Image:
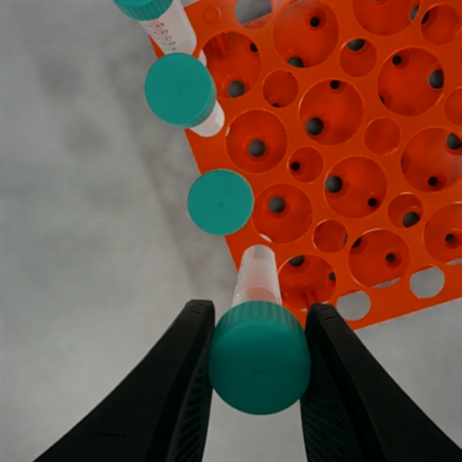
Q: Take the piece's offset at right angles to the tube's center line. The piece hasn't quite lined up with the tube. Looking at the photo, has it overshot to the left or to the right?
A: It has overshot to the right.
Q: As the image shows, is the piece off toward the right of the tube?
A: Yes
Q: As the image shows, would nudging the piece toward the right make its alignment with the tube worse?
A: Yes
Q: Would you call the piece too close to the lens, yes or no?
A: Yes
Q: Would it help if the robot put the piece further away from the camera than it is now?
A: Yes
